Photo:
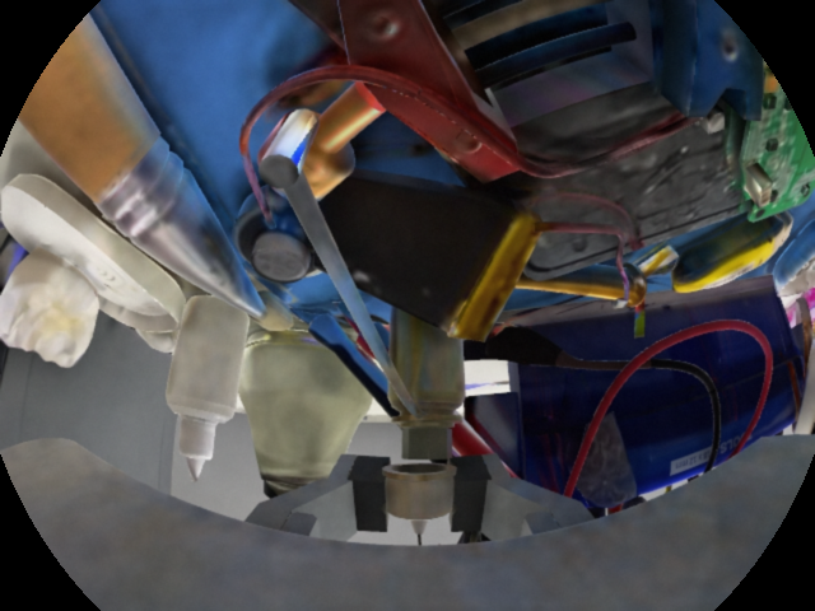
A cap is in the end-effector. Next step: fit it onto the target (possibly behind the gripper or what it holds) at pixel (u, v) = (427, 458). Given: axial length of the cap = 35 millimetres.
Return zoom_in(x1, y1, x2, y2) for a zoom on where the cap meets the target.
zoom_in(320, 400, 480, 560)
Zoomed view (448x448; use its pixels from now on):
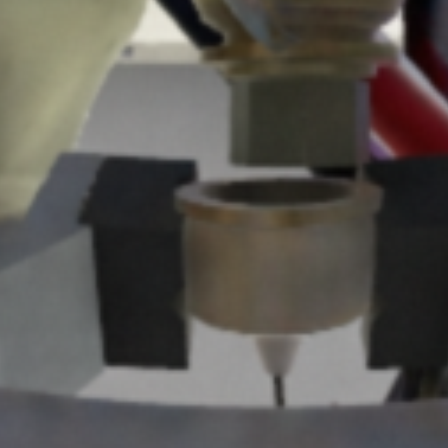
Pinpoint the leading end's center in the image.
(277, 191)
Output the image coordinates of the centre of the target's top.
(300, 164)
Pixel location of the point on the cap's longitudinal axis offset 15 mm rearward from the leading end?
(277, 334)
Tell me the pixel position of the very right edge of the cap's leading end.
(381, 188)
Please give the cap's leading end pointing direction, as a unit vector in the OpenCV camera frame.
[0.00, -0.93, 0.37]
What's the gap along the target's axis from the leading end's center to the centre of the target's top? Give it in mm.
2.5 mm
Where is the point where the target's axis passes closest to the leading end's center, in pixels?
(300, 189)
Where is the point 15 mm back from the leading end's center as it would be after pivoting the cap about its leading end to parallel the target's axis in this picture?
(277, 338)
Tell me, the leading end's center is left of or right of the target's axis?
Left
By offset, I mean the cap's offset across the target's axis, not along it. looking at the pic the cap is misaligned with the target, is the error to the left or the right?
to the left
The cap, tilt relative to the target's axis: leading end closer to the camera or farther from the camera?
Closer
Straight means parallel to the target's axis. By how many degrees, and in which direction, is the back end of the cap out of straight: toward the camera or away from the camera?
5°, away from the camera
